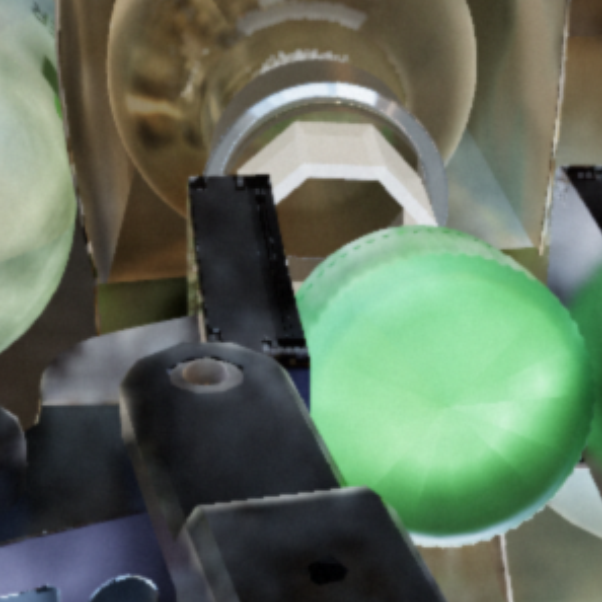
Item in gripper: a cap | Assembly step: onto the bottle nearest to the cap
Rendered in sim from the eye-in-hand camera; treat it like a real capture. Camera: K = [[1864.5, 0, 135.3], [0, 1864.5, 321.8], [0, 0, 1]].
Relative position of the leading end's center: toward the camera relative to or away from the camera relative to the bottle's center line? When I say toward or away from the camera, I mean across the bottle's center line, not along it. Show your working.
Leading end at (414, 363), bottle at (336, 257)
Gap along the axis ≈ 16.7 mm
Pushed straight on, it lands at (392, 293)
Its miss has a component of 49.3 px away from the camera
Scale that way ≈ 9.25 px/mm
Offset = 49.3 / 9.25 = 5.3 mm
Final answer: Away

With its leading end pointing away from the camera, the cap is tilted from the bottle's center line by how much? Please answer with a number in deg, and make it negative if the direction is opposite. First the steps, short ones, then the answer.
Leading end at (414, 363)
10 mm back along its center line: (433, 387)
If it were straight, that would be at (428, 412)
The difference has a component of 21.1 px toward the camera
At about 10.31 px/mm, that's 21.1 / 10.31 = 2.0 mm
Its rear end leans asin(2.0 / 10) = 12° that way, so its leading end points away from the camera
Final answer: 12

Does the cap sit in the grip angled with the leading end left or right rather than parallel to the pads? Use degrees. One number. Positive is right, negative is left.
0

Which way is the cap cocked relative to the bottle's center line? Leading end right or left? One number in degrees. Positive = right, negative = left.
-5

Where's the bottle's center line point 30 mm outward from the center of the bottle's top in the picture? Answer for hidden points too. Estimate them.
(368, 388)
